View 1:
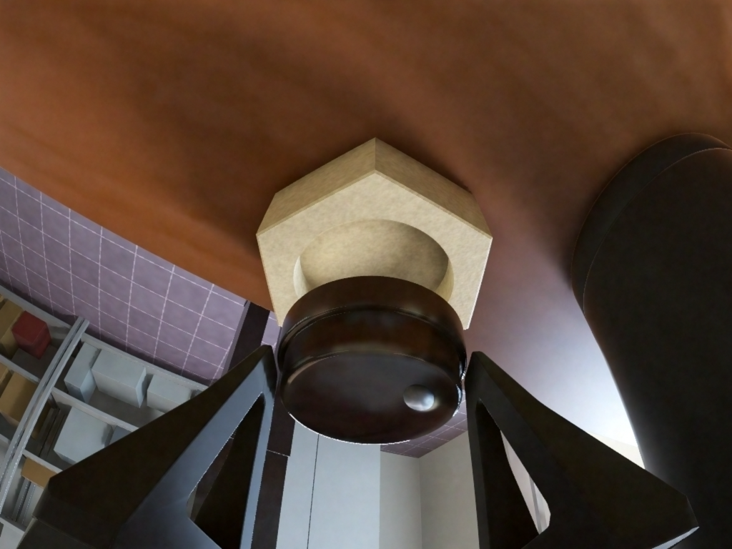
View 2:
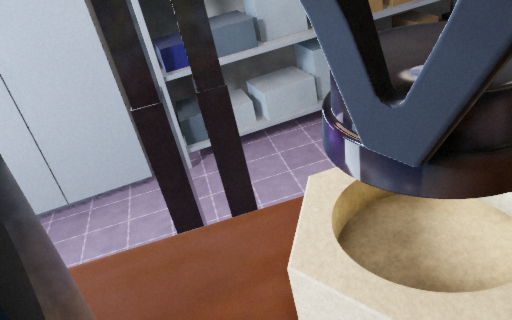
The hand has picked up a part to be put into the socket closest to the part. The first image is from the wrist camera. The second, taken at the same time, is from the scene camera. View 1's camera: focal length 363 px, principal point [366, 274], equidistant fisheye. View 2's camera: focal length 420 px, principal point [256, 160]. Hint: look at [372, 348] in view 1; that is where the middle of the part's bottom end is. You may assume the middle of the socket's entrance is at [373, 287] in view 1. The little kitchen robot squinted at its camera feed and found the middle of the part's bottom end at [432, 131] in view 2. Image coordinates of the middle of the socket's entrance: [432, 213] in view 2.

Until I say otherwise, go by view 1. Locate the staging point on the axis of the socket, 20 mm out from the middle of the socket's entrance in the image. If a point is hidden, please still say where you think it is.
[372, 325]

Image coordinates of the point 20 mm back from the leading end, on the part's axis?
[370, 397]

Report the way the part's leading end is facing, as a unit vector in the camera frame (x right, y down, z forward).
[0.04, -0.61, 0.79]

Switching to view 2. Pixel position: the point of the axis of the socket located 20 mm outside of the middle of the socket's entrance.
[432, 161]

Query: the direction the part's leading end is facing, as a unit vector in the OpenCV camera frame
[0.16, 0.84, 0.52]

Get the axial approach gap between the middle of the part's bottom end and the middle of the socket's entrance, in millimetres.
29.9 mm

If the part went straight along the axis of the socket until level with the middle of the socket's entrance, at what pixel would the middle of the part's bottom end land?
[431, 213]

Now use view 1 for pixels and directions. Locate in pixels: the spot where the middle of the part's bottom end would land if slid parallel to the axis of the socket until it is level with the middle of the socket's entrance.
[373, 288]

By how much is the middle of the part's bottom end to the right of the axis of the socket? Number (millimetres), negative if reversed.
0.0

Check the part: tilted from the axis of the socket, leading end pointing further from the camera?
yes

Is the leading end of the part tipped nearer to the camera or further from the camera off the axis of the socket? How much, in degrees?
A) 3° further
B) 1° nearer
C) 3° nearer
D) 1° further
A
